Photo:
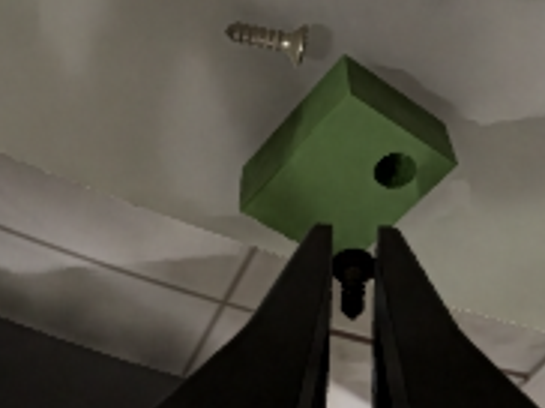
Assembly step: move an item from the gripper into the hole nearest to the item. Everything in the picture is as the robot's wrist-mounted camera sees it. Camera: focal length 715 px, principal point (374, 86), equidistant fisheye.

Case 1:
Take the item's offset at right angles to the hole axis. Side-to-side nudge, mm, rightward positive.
9.8 mm
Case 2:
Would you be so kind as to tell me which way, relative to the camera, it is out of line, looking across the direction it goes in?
Toward the camera
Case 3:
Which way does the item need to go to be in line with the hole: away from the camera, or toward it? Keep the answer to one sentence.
It needs to go away from the camera.
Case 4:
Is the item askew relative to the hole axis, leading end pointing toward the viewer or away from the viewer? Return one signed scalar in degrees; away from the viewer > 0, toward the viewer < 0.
5
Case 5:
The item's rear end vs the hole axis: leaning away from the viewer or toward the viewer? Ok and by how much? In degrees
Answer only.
5 degrees toward
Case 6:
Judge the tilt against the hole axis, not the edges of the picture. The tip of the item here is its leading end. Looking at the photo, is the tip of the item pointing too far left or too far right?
It's pointing too far right.
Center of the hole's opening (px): (395, 171)
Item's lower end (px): (353, 264)
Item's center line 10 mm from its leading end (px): (352, 307)
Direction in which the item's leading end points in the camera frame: [0.00, -0.45, 0.89]
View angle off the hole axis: 38 degrees
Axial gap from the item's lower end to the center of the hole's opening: 24.9 mm
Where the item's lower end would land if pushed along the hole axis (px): (343, 171)
